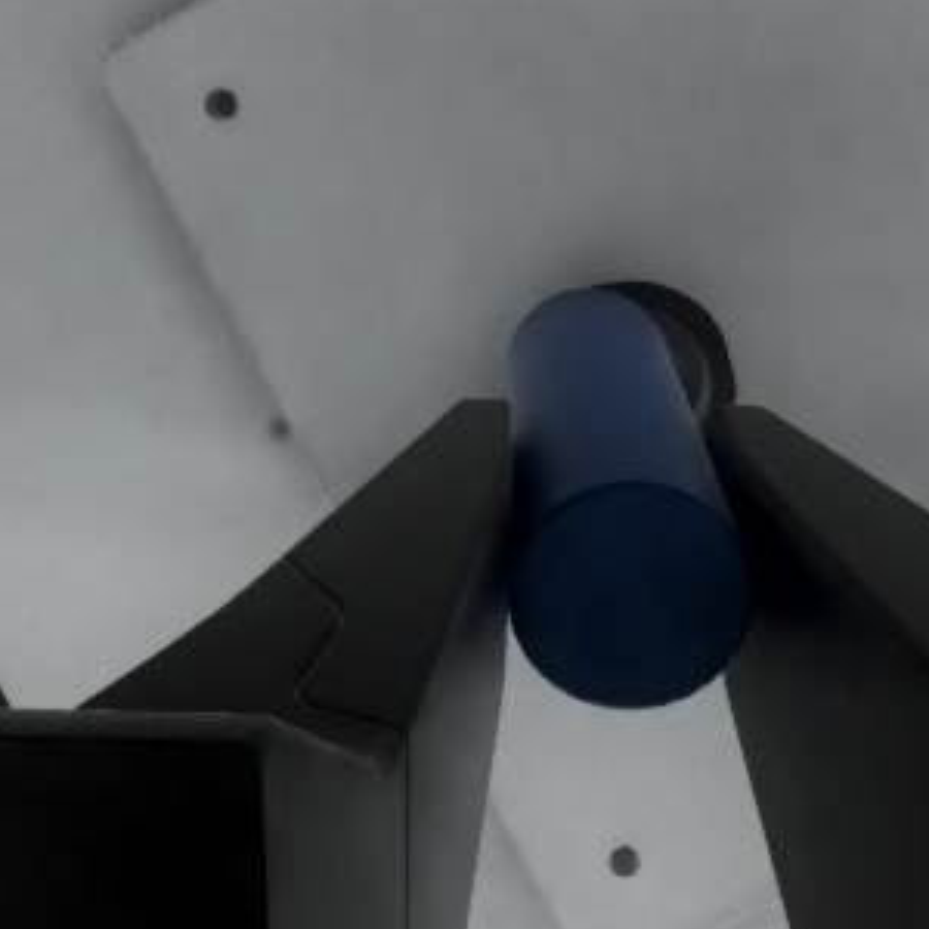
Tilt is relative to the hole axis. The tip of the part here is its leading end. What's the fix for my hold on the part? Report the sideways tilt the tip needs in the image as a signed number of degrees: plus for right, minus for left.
3°

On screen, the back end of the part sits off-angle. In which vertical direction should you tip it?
Up

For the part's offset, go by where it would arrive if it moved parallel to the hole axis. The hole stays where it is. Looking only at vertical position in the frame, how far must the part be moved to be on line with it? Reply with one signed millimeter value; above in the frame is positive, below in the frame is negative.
-2.9 mm

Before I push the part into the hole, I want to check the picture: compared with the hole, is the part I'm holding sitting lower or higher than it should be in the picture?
higher

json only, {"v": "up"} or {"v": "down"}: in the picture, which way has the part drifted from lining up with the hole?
{"v": "up"}

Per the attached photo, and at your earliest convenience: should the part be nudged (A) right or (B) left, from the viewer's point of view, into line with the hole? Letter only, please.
A

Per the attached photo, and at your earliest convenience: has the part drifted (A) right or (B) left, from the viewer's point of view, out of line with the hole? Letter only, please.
B
